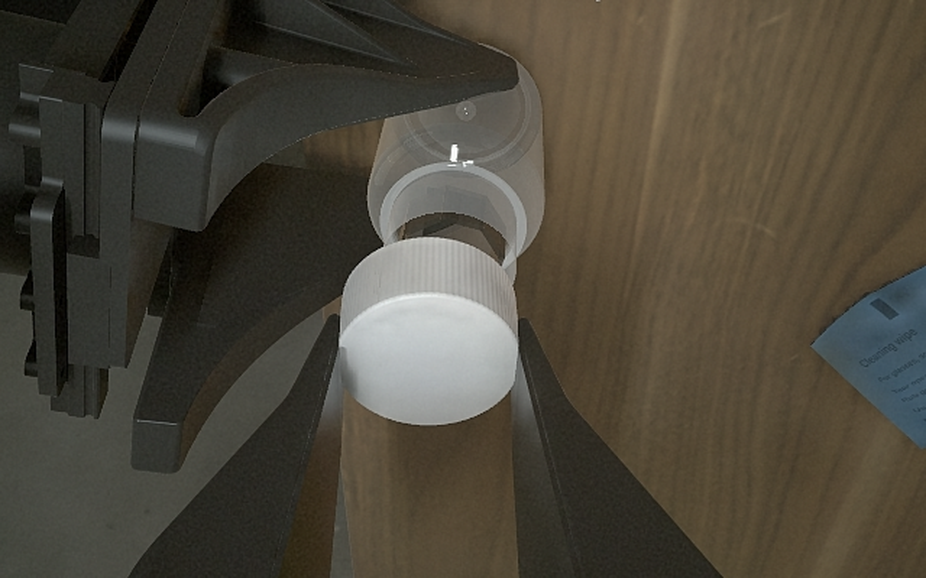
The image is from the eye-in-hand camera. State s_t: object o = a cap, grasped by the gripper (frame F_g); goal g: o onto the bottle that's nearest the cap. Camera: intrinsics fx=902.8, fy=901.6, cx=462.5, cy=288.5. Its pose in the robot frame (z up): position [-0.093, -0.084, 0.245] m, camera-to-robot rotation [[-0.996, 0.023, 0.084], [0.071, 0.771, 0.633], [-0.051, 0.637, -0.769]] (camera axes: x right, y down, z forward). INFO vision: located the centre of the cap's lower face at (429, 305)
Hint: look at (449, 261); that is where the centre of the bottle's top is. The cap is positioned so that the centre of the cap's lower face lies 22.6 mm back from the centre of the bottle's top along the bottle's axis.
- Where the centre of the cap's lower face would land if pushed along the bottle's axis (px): (436, 242)
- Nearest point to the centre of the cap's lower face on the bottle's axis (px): (443, 325)
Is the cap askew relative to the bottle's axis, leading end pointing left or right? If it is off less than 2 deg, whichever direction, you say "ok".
Left
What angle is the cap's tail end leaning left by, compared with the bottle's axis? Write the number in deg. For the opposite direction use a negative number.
-4
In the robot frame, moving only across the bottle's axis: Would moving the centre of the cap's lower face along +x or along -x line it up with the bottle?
-x
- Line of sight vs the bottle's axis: 38 deg
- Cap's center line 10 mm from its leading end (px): (428, 337)
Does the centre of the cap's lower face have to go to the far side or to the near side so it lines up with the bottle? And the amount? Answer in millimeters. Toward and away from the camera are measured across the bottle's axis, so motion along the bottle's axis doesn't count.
5 mm to the far side
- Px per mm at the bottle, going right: 4.2
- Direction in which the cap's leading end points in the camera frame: [-0.02, -0.64, 0.77]
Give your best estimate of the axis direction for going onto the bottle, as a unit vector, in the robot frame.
[0.00, 0.00, -1.00]
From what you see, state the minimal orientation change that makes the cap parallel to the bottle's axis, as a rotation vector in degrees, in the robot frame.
[1, 4, 0]
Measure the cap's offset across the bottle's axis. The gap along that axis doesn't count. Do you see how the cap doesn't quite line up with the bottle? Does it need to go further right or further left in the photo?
It needs to go further right.
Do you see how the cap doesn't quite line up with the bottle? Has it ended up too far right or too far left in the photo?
It's ended up too far left.
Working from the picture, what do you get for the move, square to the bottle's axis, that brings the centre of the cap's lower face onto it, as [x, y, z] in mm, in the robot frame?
[-2.5, 5.6, 0.0]
